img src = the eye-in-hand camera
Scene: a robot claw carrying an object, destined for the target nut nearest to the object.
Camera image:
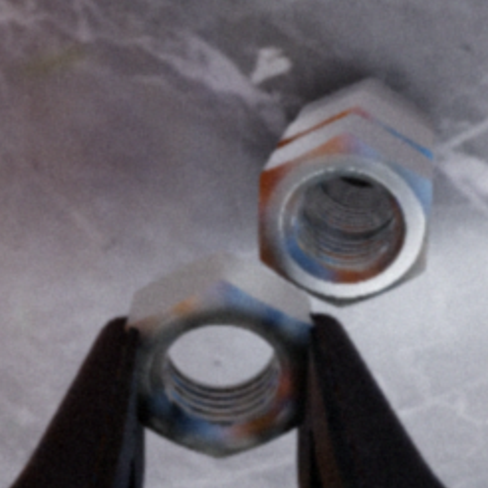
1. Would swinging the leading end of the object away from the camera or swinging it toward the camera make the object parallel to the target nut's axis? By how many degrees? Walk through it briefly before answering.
Leading end at [220, 335]
10 mm back along its center line: [220, 371]
If it were straight, that would be at [199, 375]
The difference has a component of 9.8 px toward the camera
At about 6.16 px/mm, that's 9.8 / 6.16 = 1.6 mm
Its tail end leans asin(1.6 / 10) = 9° that way, so its leading end points away from the camera
Final answer: 9° toward
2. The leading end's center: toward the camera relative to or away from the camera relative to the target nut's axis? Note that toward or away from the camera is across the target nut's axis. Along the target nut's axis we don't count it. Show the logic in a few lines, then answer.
Leading end at [220, 335], target nut at [340, 229]
Gap along the axis ≈ 8.8 mm
Pushed straight on, it lands at [235, 305]
Its miss has a component of 108.7 px away from the camera
Scale that way ≈ 6.18 px/mm
Offset = 108.7 / 6.18 = 17.6 mm
Final answer: Away
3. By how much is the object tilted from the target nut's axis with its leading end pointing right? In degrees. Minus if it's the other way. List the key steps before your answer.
Leading end at [220, 335]
10 mm back along its center line: [220, 371]
If it were straight, that would be at [199, 375]
The difference has a component of 18.4 px right
At about 8.07 px/mm, that's 18.4 / 8.07 = 2.3 mm
Its tail end leans asin(2.3 / 10) = 13° that way, so its leading end points left
Final answer: -13
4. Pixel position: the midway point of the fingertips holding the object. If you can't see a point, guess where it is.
[220, 347]
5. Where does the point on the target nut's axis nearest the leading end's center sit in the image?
[332, 257]
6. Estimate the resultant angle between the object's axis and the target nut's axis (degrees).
16
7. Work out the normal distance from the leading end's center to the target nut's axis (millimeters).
20.0
